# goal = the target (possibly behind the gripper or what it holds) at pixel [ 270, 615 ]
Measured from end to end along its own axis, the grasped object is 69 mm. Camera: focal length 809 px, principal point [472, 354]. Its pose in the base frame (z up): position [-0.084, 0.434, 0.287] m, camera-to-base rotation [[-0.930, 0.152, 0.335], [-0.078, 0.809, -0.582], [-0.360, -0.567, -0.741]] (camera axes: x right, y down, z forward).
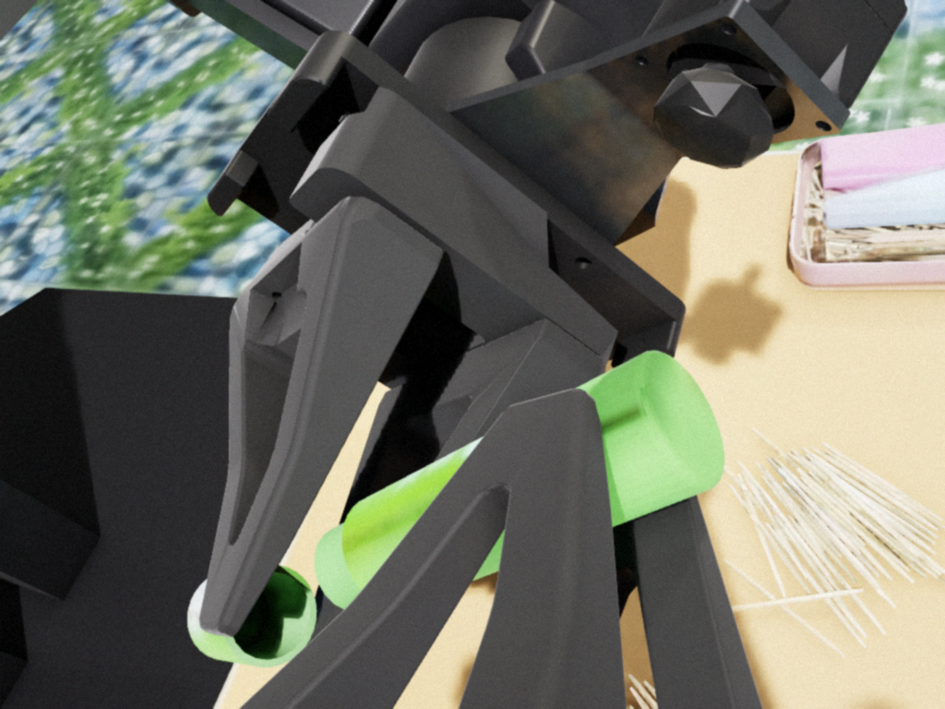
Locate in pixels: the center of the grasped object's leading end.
[348, 568]
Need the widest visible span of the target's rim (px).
89 px
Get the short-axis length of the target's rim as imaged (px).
78 px
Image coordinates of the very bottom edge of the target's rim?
[269, 659]
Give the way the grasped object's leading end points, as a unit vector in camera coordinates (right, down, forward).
[-0.71, 0.43, 0.56]
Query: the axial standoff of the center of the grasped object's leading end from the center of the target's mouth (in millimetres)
26 mm
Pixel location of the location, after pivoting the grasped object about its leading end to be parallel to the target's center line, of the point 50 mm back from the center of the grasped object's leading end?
[524, 553]
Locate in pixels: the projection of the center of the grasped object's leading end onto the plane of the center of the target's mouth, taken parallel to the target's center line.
[292, 572]
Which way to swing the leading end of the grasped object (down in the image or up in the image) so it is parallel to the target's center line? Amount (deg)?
up, 14°
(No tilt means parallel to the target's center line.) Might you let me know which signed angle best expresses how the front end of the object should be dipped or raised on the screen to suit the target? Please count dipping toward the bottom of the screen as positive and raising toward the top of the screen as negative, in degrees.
-14°
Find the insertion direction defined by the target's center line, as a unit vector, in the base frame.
[0.82, -0.22, -0.53]
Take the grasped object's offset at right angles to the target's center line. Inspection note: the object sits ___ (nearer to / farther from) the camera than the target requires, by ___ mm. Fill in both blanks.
Farther from, 4 mm
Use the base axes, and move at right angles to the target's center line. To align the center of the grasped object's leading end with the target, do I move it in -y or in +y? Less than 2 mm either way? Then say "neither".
+y
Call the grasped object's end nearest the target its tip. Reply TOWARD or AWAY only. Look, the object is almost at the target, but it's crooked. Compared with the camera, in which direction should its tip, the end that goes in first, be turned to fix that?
AWAY
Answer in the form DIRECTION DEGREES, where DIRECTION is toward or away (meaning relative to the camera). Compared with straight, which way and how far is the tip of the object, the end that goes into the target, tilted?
toward 13
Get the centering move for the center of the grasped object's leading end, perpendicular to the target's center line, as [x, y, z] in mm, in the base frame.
[2.6, 8.5, 0.5]
